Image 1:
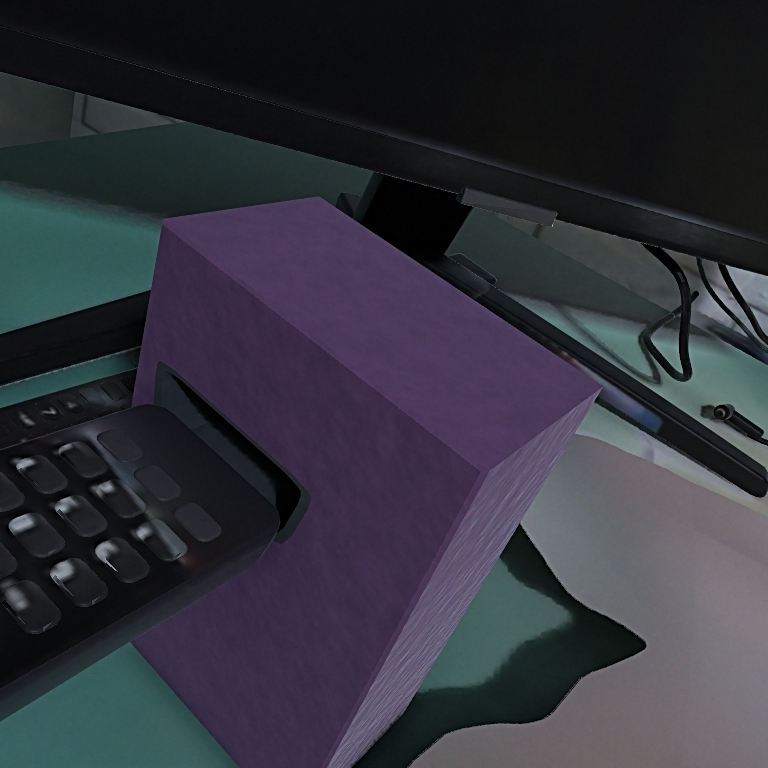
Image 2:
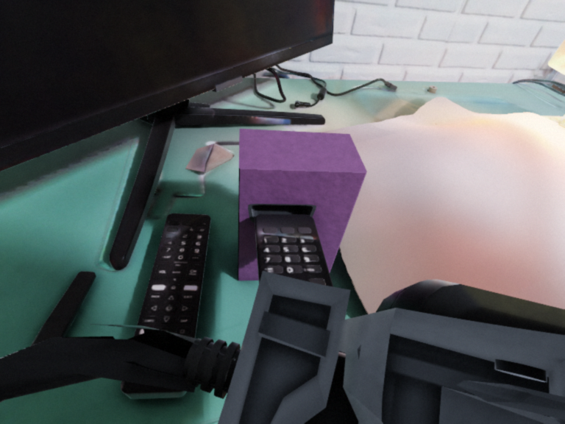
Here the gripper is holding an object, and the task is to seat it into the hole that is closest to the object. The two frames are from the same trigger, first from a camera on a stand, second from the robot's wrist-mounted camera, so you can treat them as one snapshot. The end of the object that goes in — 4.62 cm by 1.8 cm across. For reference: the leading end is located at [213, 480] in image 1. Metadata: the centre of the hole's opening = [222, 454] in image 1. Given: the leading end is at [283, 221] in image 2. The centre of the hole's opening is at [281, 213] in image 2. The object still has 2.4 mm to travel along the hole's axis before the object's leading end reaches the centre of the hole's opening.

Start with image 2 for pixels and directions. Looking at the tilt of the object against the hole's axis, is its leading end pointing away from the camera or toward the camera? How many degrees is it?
away, 4°

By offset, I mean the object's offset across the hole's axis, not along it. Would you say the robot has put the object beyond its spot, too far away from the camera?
Yes

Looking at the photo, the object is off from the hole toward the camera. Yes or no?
No

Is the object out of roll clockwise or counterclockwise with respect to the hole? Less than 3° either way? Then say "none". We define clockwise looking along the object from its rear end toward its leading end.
none

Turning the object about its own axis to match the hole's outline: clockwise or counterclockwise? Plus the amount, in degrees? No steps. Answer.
counterclockwise, 1°

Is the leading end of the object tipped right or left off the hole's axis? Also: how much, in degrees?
left, 2°

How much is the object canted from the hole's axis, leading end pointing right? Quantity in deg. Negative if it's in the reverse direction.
-2

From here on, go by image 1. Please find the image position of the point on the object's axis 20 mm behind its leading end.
[143, 512]

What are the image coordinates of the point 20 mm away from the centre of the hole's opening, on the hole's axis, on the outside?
[150, 488]

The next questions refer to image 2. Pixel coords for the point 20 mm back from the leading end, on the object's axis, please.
[286, 239]

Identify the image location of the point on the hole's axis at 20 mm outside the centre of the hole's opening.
[284, 233]

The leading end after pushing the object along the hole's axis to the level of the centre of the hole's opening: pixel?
[282, 219]

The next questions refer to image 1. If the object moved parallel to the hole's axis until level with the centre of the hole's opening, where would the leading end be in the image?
[221, 476]
